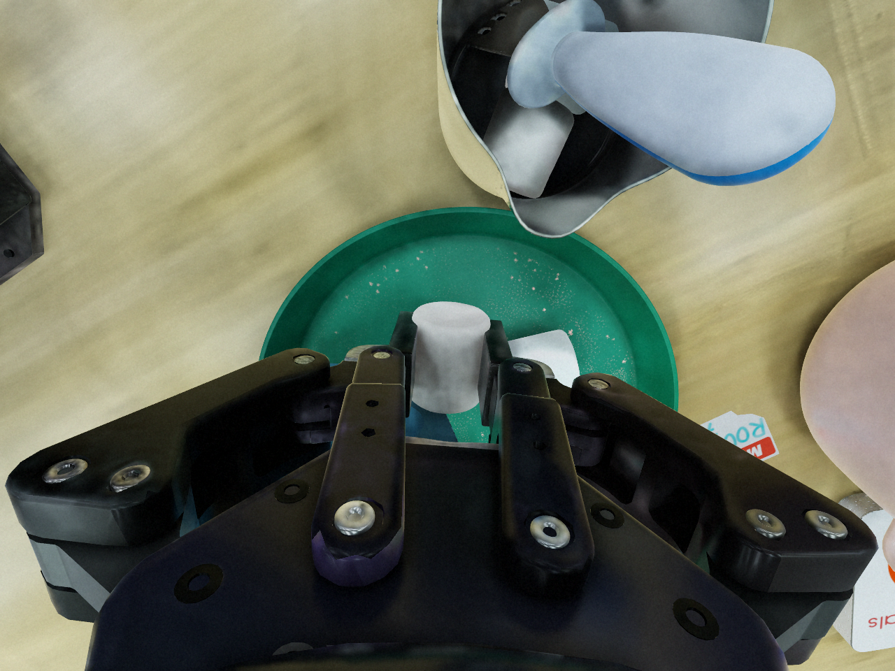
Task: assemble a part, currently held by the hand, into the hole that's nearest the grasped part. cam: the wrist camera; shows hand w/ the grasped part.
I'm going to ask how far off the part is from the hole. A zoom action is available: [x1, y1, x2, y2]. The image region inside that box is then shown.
[290, 190, 630, 530]
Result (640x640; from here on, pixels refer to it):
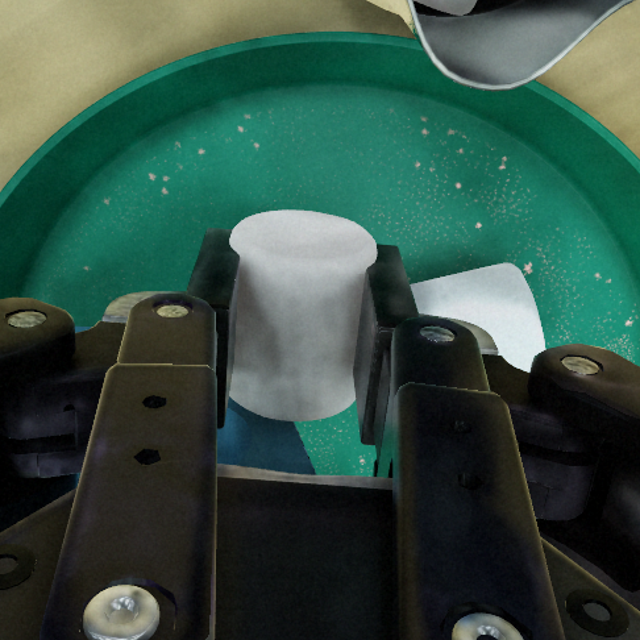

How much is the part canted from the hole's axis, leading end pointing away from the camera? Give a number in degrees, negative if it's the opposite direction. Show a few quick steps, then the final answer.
If it were straight, the part would be seen about 64° from end-on
It's seen about 57° from end-on
Its tail end leans 64 - 57 = 7° towards the camera, so its leading end points away from the camera
Answer: 7

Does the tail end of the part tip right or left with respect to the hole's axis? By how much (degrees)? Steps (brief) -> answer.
Leading end at (290, 384)
30 mm back along its center line: (303, 245)
If it were straight, that would be at (305, 238)
The difference has a component of 2.6 px left
At about 5.43 px/mm, that's 2.6 / 5.43 = 0.5 mm
Its tail end leans asin(0.5 / 30) = 1° that way, so its leading end points right
Answer: Left, 1 degree

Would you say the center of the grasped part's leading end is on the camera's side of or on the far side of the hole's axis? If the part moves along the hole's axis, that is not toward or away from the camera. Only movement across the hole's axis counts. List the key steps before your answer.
Leading end at (290, 384), hole at (164, 433)
Gap along the axis ≈ 4.3 mm
Pushed straight in, it lands at (288, 404)
Its miss has a component of 37.6 px away from the camera
Scale that way ≈ 2.57 px/mm
Offset = 37.6 / 2.57 = 14.6 mm
Answer: Far side

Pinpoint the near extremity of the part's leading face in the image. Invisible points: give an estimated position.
(292, 426)

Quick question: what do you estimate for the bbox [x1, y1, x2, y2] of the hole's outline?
[73, 393, 252, 483]

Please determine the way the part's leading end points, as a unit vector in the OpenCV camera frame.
[-0.08, 0.90, 0.42]

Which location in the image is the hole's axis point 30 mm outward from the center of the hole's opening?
(172, 276)

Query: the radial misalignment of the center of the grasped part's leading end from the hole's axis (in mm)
27.1 mm
